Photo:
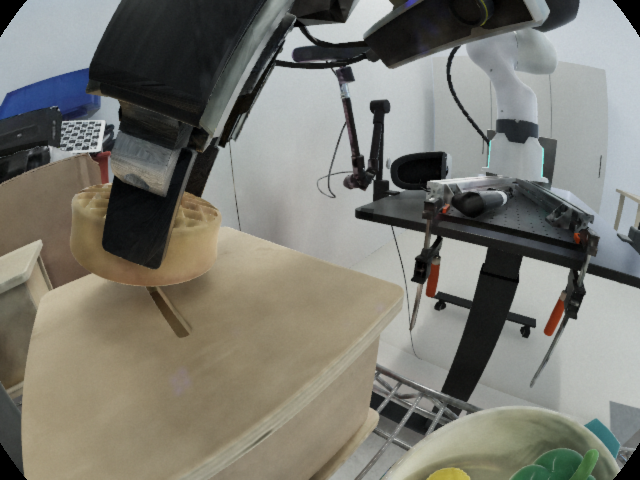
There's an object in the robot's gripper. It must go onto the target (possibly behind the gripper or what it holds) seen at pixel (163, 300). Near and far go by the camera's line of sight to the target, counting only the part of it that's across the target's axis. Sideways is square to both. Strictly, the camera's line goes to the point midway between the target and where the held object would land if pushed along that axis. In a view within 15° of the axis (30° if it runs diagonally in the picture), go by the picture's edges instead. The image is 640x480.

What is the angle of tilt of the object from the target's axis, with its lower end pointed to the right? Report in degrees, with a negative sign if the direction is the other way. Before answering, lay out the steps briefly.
Lower end at (143, 246)
10 mm back along its center line: (145, 226)
If it were straight, that would be at (138, 226)
The difference has a component of 6.7 px to the right
At about 2.07 px/mm, that's 6.7 / 2.07 = 3.2 mm
Its rear end leans asin(3.2 / 10) = 19° that way, so its lower end points to the left
So: -19

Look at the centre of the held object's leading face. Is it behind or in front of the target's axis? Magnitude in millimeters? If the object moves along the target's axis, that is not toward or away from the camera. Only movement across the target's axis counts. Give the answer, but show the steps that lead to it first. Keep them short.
Lower end at (143, 246), target at (163, 300)
Gap along the axis ≈ 20.5 mm
Pushed straight on, it lands at (155, 284)
Its miss has a component of 17.4 px away from the viewer
Scale that way ≈ 0.96 px/mm
Offset = 17.4 / 0.96 = 18.1 mm
So: Behind, 18.1 mm
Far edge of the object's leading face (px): (140, 220)
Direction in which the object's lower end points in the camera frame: [-0.30, 0.92, 0.26]
